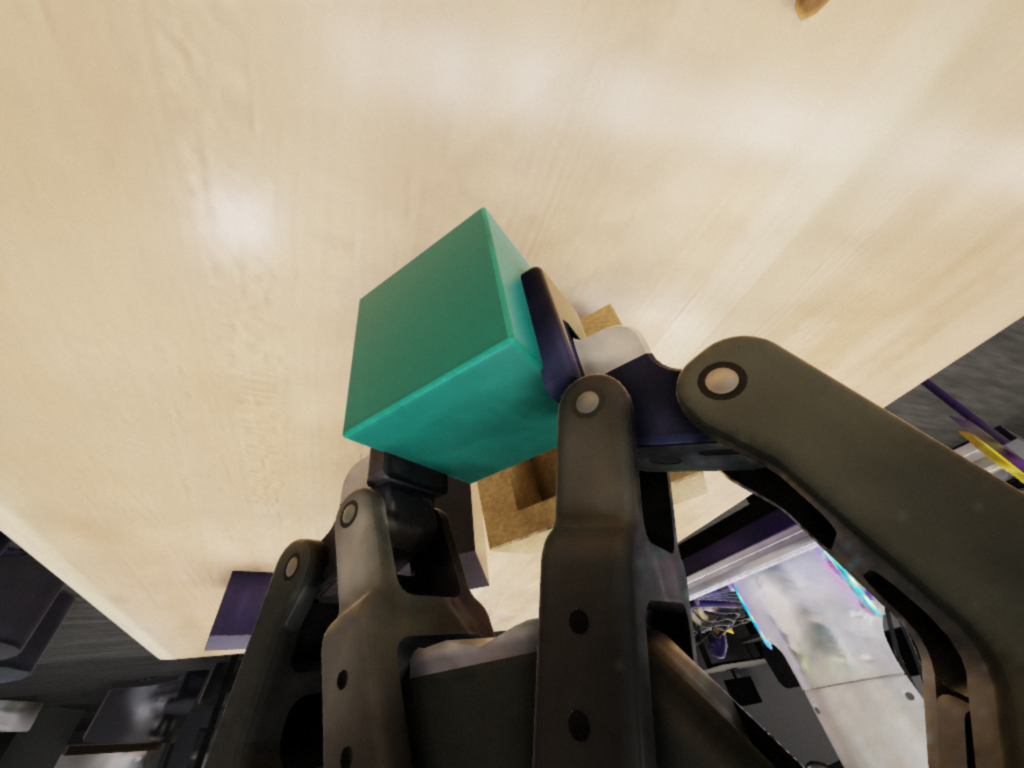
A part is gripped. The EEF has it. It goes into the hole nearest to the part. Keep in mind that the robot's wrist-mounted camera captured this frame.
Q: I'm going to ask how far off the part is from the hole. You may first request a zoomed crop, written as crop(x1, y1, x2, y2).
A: crop(330, 210, 750, 630)
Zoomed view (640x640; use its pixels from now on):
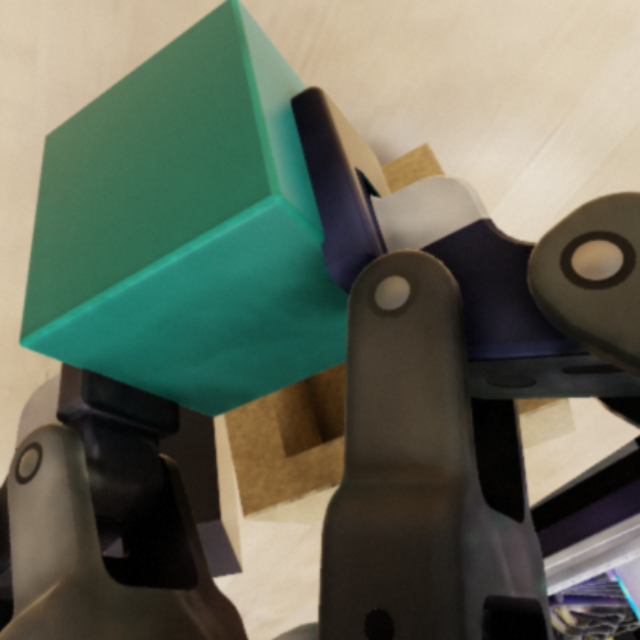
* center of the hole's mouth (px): (344, 330)
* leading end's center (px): (288, 280)
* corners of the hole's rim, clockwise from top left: (245, 291), (398, 214), (476, 383), (286, 458)
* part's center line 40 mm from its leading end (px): (154, 174)
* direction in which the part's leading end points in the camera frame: [0.53, 0.43, 0.73]

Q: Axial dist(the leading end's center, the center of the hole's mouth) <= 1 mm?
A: no
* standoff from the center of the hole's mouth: 29.4 mm
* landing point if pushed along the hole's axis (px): (341, 324)

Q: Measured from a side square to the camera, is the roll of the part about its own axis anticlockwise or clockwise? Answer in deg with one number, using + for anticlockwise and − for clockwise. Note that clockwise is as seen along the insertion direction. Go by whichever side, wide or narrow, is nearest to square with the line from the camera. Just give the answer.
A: -32

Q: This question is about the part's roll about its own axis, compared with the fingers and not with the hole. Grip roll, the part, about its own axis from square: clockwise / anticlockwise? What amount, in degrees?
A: clockwise, 1°

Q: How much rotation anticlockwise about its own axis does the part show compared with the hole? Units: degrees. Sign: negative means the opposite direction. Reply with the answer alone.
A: -3

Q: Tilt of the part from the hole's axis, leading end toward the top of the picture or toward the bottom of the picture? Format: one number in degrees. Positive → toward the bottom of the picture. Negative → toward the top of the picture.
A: +3

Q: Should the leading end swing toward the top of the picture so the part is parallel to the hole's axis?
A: yes

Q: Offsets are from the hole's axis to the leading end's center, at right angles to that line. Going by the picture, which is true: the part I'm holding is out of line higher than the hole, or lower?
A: higher
